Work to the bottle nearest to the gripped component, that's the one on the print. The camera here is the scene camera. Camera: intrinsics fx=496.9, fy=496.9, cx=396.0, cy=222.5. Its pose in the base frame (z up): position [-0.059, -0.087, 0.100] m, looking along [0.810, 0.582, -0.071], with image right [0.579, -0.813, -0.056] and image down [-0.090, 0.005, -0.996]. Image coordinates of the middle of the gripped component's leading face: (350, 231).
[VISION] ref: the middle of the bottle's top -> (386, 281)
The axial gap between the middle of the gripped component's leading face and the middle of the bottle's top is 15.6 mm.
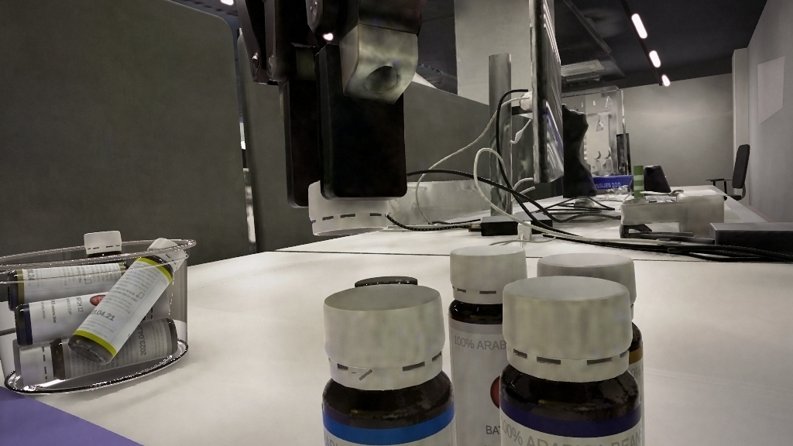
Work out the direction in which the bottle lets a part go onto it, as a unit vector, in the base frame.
[0.00, 0.00, -1.00]
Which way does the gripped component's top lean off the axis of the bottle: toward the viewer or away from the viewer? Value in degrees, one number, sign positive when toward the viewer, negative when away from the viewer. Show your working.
If it were straight, the gripped component would be seen about 85° from end-on
It's seen about 95° from end-on
Its top leans 95 - 85 = 10° away from the viewer, so its leading end points toward the viewer
So: -10
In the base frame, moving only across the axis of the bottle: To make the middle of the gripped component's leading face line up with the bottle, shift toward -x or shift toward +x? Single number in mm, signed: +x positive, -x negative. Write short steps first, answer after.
Move to the right ≈ 9.1 mm, along [0.63, -0.78, 0.00]
Move away from the viewer ≈ 4.9 mm, along [0.78, 0.63, 0.00]
x: 9.1 × 0.63 + 4.9 × 0.78 = 9.6 mm
So: 9.6
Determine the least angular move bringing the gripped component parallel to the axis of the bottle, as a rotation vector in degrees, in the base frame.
[7, -6, 0]
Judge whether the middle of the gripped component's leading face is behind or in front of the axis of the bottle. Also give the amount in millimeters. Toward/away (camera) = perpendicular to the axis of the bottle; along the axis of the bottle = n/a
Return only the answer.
In front, 4.9 mm
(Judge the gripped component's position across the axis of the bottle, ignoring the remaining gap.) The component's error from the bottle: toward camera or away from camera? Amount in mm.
Toward camera, 4.9 mm.
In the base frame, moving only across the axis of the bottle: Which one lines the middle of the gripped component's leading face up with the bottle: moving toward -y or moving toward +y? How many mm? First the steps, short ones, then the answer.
Move to the right ≈ 9.1 mm, along [0.63, -0.78, 0.00]
Move away from the viewer ≈ 4.9 mm, along [0.78, 0.63, 0.00]
y: 9.1 × -0.78 + 4.9 × 0.63 = -4.0 mm
So: -y, 4.0 mm
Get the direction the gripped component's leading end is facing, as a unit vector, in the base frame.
[-0.11, -0.12, -0.99]
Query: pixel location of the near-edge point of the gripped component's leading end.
(349, 228)
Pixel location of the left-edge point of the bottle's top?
(354, 284)
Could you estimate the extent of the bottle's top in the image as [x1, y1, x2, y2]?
[354, 276, 417, 288]
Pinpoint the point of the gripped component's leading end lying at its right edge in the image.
(388, 228)
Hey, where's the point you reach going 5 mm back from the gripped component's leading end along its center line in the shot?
(349, 213)
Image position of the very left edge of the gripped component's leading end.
(313, 234)
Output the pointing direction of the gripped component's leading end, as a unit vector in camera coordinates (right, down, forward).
[0.09, 0.99, -0.09]
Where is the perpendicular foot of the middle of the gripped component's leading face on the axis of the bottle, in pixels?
(383, 228)
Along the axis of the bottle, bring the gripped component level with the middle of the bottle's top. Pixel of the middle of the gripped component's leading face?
(354, 287)
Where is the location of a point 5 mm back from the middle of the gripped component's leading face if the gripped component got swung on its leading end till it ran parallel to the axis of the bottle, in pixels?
(349, 213)
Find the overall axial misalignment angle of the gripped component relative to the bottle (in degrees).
10 degrees
